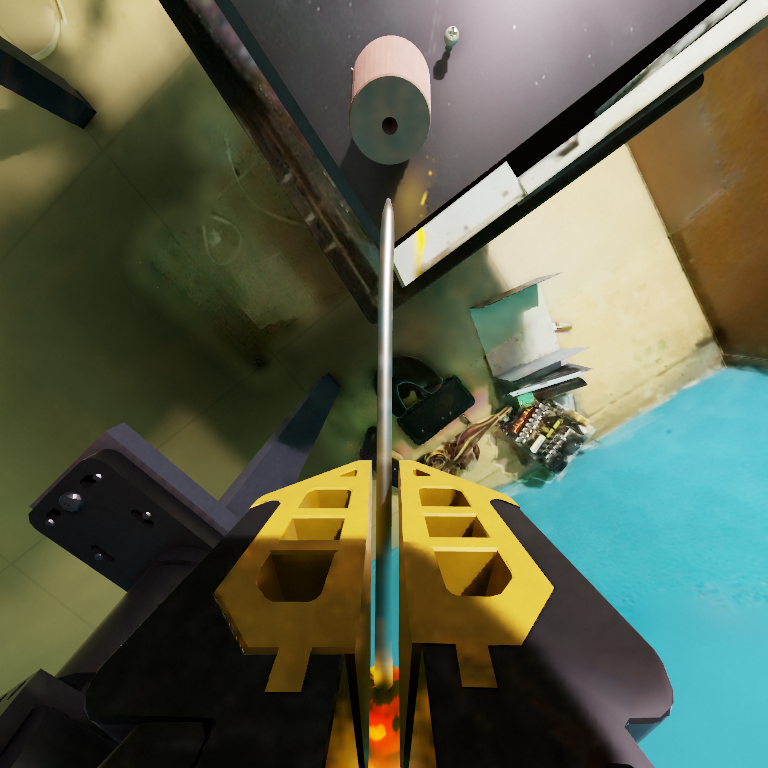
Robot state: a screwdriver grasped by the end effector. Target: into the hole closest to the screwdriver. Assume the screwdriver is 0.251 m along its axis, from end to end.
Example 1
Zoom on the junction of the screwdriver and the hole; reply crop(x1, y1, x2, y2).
crop(270, 80, 490, 300)
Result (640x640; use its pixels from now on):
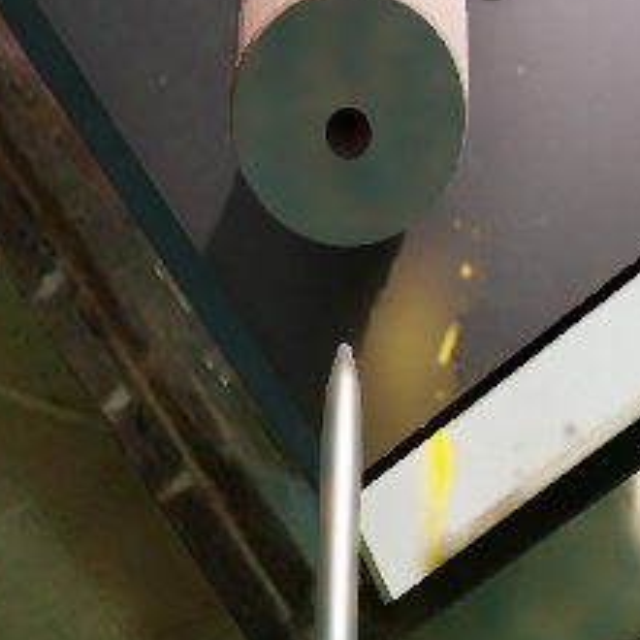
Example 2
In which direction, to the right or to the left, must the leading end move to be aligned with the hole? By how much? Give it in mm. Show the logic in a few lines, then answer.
Leading end at (344, 348), hole at (348, 134)
Gap along the axis ≈ 32.6 mm
Pushed straight in, it lands at (348, 135)
Its miss has a component of 0.3 px to the left
Scale that way ≈ 7.88 px/mm
Offset = 0.3 / 7.88 = 0.0 mm
=> 0.0 mm
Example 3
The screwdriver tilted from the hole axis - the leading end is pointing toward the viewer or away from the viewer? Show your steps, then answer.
Leading end at (344, 348)
30 mm back along its center line: (341, 592)
If it were straight, that would be at (339, 574)
The difference has a component of 19.5 px away from the viewer
At about 5.11 px/mm, that's 19.5 / 5.11 = 3.8 mm
Its tail end leans asin(3.8 / 30) = 7° that way, so its leading end points toward the viewer
=> Toward
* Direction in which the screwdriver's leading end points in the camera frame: [0.01, -1.00, 0.10]
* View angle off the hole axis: 35°
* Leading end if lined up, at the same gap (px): (344, 347)
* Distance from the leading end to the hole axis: 0.1 mm
